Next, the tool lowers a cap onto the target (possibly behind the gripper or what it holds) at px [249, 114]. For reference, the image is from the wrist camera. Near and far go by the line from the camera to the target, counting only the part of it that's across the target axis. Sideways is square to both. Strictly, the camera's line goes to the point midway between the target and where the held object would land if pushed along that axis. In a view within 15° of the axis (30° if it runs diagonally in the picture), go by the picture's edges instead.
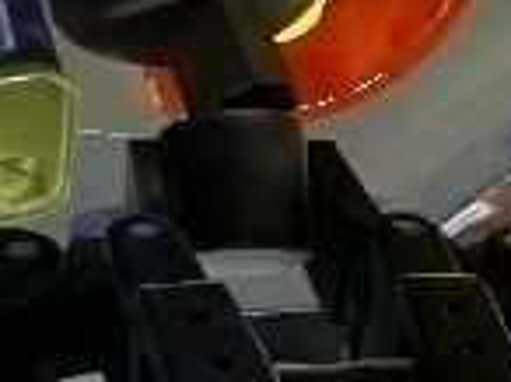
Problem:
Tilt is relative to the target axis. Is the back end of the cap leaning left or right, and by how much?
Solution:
Left, 18°

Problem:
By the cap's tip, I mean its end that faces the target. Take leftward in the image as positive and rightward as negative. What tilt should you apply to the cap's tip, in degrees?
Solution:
18°

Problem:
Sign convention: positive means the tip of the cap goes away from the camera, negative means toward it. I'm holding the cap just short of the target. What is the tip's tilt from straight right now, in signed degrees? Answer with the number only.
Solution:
-6

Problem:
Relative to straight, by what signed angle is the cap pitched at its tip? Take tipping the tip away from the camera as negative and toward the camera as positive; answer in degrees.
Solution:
+6°

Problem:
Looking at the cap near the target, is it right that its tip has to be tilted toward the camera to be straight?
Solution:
No

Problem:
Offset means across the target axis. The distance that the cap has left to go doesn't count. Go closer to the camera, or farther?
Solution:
Farther.

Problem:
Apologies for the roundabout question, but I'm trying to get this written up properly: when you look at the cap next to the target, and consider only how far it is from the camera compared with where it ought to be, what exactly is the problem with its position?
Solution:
It's too close to the camera

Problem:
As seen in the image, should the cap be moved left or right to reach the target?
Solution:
Right

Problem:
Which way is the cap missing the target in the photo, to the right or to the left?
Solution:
It's missing it to the left.

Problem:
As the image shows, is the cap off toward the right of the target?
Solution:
No
